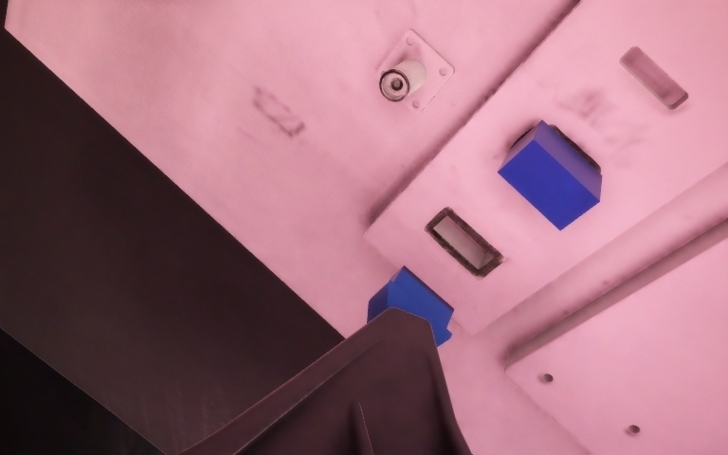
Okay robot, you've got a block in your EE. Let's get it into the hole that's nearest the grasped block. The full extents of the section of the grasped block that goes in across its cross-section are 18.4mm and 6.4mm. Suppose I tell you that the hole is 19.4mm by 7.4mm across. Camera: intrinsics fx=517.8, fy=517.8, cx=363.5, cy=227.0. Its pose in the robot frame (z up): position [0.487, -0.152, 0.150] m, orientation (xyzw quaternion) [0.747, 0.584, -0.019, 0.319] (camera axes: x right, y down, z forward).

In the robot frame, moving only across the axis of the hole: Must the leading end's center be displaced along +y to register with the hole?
Yes

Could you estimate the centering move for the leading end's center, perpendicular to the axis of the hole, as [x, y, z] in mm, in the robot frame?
[-2.8, 6.8, 0.0]

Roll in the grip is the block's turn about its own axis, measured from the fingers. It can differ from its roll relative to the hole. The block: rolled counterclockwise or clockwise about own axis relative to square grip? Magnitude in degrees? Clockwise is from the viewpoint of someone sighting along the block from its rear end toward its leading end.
Counterclockwise, 0.1°

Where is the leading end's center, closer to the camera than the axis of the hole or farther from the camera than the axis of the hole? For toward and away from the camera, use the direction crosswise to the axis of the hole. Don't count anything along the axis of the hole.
Farther

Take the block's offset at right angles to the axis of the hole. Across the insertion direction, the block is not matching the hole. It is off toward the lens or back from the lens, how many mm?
Back from the lens, 6 mm.

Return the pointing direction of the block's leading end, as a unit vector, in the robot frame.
[-0.02, -0.02, -1.00]

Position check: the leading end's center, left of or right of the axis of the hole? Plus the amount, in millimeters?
Left, 3 mm

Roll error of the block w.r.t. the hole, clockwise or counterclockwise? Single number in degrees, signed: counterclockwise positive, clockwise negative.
0.7

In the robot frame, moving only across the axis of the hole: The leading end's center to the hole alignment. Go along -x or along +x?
-x
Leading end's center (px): [422, 293]
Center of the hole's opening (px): [462, 243]
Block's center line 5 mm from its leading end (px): [417, 303]
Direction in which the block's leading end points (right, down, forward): [0.38, -0.47, 0.80]
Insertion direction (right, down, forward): [0.40, -0.45, 0.80]
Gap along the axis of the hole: 22 mm
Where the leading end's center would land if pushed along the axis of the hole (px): [444, 253]
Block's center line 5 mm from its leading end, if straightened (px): [416, 303]
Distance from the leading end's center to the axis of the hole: 7 mm
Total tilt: 1.4°
